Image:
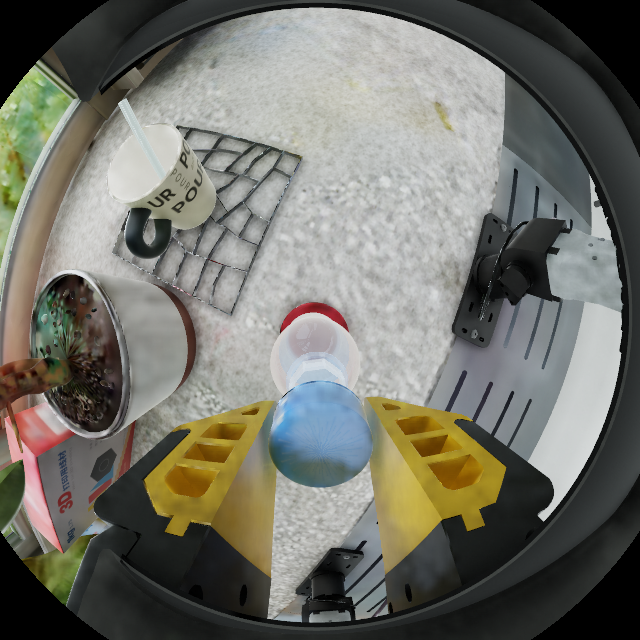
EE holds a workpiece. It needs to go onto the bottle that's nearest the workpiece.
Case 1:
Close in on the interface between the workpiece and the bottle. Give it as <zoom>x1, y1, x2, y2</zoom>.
<zoom>230, 360, 390, 520</zoom>
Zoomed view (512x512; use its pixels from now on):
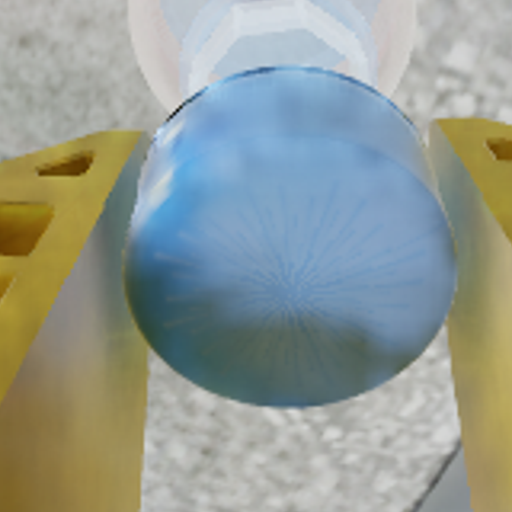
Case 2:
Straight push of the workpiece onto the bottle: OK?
Not yet. Swing the workpiece's rear end 3 degrees nearer to the camera, pivoting on its leading end. Shift the workpiece 0.0018 m nearer to the camera. Then guide it straight on.
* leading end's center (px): (287, 198)
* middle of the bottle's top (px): (282, 109)
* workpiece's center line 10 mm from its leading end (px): (289, 243)
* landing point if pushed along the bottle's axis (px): (281, 121)
